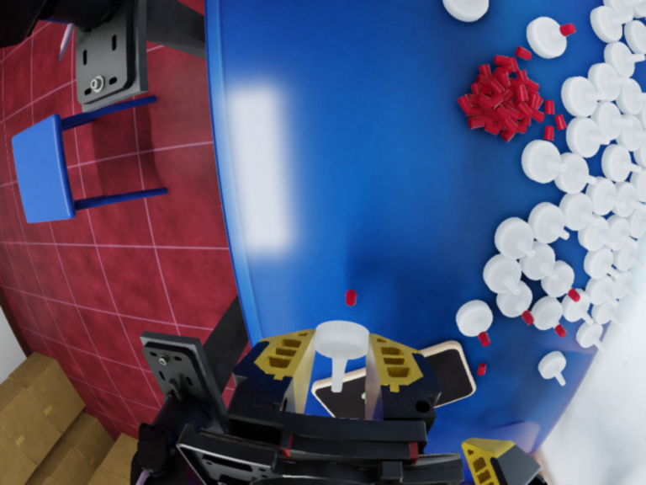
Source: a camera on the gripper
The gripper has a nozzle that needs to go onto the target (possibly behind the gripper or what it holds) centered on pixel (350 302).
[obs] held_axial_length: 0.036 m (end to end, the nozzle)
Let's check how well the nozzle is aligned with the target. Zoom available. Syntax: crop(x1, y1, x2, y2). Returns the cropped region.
crop(280, 280, 410, 410)
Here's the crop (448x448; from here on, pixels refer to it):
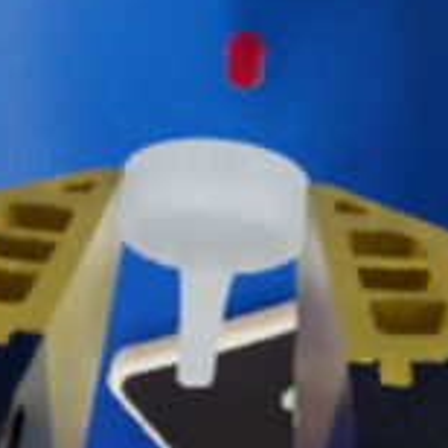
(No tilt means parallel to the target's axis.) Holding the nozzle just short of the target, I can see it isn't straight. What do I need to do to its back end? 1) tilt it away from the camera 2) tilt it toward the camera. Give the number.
2
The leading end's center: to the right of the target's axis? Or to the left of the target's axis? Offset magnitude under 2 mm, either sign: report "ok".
left
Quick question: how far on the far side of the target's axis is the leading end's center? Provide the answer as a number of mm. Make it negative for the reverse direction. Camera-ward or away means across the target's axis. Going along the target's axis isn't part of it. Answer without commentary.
-0.3
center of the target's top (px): (243, 76)
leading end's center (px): (216, 182)
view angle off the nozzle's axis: 65°
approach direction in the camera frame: [0.12, -0.37, 0.92]
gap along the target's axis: 35.1 mm
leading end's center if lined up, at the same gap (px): (234, 185)
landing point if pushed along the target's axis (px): (228, 73)
